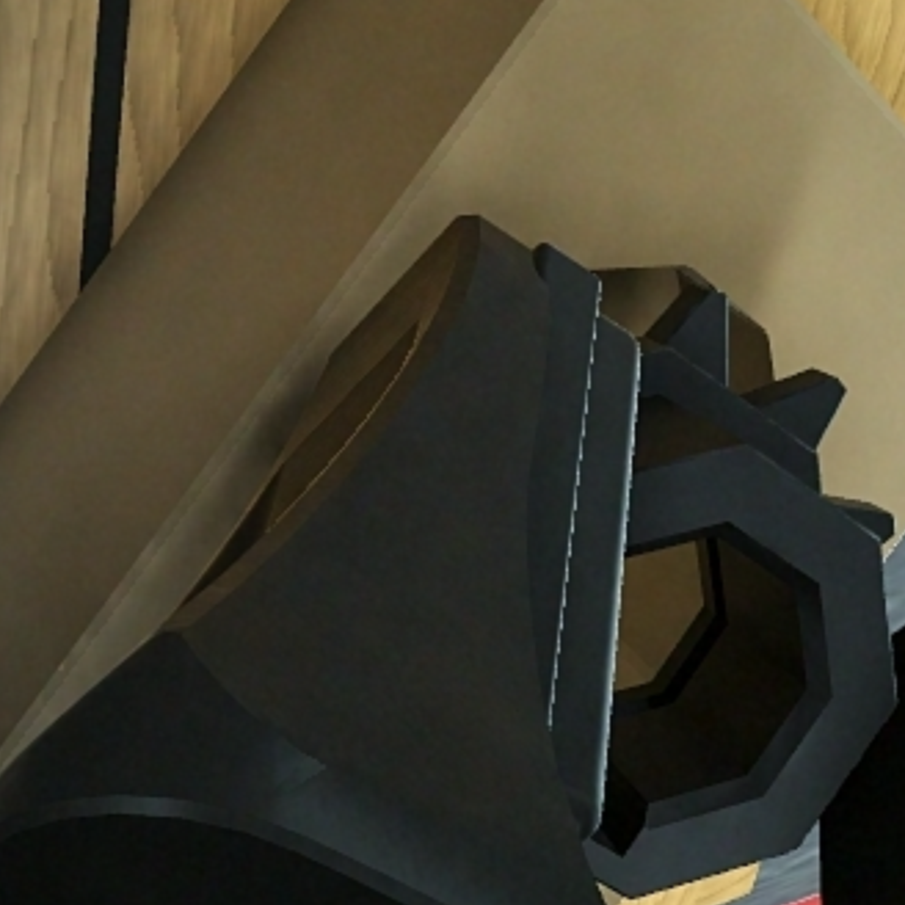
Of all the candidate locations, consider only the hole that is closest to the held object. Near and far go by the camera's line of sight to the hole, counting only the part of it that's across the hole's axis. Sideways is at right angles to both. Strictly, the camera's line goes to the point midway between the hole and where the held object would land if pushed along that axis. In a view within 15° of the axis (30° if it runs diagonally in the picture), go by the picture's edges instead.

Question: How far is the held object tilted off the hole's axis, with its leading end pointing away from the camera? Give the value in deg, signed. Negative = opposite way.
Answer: 27
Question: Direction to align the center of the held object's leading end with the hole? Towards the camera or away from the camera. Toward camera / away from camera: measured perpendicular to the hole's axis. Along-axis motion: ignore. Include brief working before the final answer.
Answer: Leading end at [586, 583], hole at [548, 541]
Gap along the axis ≈ 16.2 mm
Pushed straight in, it lands at [489, 495]
Its miss has a component of 74.6 px towards the camera
Scale that way ≈ 6.4 px/mm
Offset = 74.6 / 6.4 = 11.7 mm
So: Away
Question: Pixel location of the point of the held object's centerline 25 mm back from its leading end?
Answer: [684, 673]
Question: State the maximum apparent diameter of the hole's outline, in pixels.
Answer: 613 px
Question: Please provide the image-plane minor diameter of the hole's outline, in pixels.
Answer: 385 px
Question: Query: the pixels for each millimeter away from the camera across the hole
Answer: 6.1
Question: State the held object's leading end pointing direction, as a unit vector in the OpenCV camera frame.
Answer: [-0.30, -0.23, 0.93]
